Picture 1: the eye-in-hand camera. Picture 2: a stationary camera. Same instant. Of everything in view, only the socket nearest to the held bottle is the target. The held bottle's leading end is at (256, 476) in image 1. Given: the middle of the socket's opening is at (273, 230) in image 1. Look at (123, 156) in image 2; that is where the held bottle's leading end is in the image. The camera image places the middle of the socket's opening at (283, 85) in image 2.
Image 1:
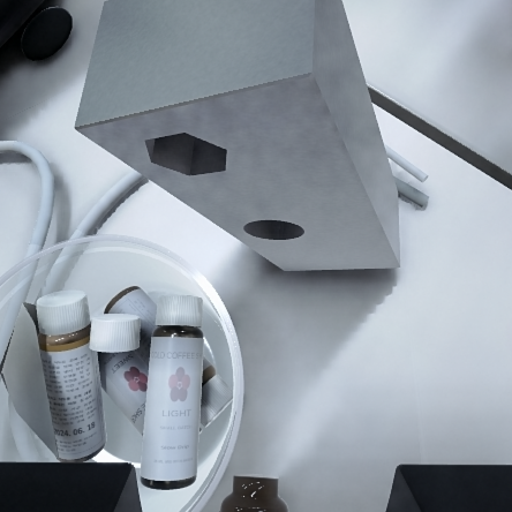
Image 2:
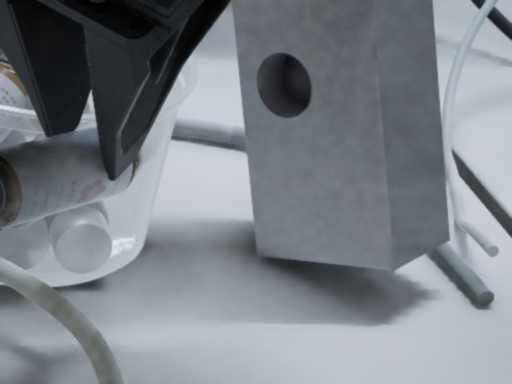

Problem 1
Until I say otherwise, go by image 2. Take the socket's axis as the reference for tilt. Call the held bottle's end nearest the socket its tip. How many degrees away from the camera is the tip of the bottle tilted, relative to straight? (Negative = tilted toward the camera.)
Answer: 4°
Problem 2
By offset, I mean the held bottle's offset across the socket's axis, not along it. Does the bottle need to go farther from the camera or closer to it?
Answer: Closer to the camera, by 4.6 mm.
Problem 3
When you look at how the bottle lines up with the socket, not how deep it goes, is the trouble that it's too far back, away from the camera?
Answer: Yes
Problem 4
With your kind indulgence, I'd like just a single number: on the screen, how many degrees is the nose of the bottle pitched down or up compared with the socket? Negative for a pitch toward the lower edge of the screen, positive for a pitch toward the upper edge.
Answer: -3°
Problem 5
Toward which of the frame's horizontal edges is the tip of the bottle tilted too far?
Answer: Toward the bottom edge
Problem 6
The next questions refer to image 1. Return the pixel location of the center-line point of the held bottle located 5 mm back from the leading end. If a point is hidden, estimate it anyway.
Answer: (255, 493)
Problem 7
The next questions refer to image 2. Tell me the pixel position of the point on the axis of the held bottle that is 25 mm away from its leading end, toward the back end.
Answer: (76, 168)
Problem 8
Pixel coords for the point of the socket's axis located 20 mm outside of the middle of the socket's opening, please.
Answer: (252, 96)
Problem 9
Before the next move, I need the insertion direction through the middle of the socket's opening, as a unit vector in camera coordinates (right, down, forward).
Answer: [0.58, -0.25, 0.77]
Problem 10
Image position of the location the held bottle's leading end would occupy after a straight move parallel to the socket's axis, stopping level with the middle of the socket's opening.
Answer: (278, 99)
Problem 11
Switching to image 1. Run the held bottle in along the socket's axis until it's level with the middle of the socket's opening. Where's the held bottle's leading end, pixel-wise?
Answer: (271, 235)
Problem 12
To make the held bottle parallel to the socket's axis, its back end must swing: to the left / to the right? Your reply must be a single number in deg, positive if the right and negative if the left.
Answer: -1
